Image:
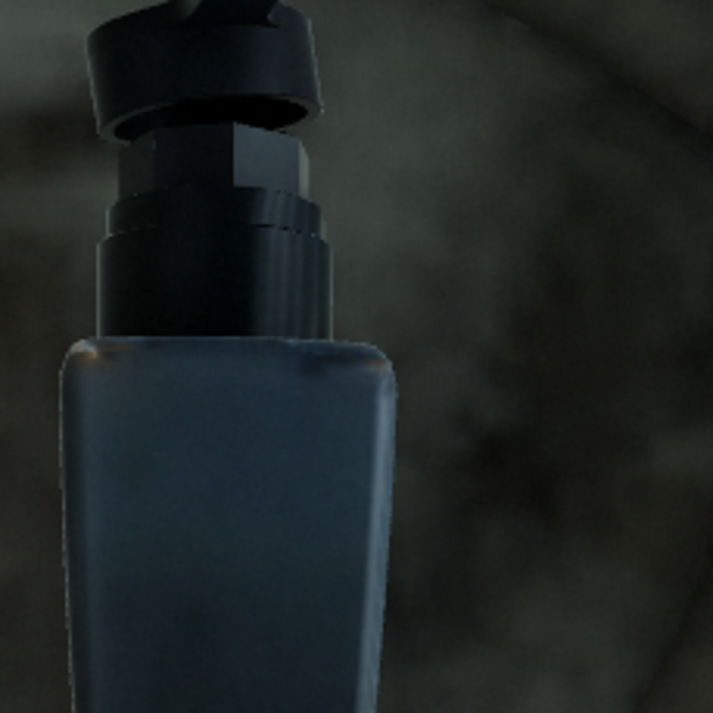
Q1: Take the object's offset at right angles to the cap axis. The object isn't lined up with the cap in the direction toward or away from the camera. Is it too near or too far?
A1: Too near
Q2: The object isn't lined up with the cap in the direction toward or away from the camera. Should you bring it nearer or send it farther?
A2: Farther
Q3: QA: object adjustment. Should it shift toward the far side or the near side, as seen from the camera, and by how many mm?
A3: Far side, 4.0 mm
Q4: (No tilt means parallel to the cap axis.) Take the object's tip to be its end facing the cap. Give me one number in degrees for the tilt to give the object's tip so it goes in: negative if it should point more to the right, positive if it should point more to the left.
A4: +7°
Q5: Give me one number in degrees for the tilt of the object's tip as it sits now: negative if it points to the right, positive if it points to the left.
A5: -7°
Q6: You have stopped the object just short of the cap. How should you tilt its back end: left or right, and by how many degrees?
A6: Right, 7°
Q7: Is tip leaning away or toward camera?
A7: away
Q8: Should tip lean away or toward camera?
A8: toward
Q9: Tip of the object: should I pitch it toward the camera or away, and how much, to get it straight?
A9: Toward, 7°
